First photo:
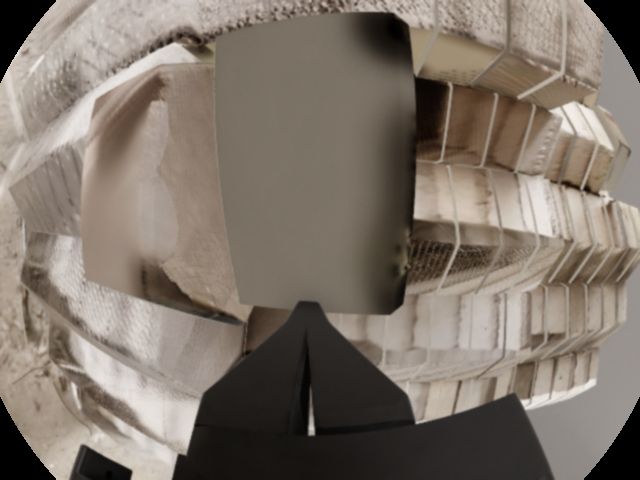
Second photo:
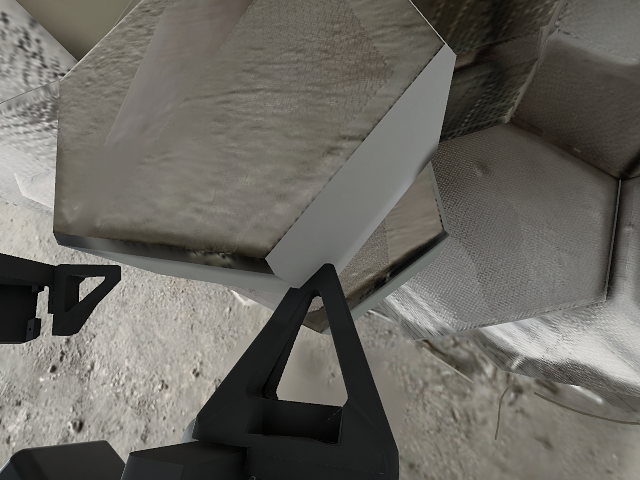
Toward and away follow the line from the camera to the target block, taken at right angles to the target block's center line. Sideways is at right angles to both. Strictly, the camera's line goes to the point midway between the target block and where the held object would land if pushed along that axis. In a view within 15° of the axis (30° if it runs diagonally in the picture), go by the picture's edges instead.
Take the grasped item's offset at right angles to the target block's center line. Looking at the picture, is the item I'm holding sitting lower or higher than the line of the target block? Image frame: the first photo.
higher
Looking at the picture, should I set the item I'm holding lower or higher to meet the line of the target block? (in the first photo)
lower
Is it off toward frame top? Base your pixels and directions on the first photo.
Yes
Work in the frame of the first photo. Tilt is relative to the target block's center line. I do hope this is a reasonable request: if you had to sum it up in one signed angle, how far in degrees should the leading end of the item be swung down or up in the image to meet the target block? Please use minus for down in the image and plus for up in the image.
+2°
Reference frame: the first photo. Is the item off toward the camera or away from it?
away
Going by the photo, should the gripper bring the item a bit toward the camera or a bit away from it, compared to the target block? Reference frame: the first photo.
A bit toward the camera, 5.7 mm.
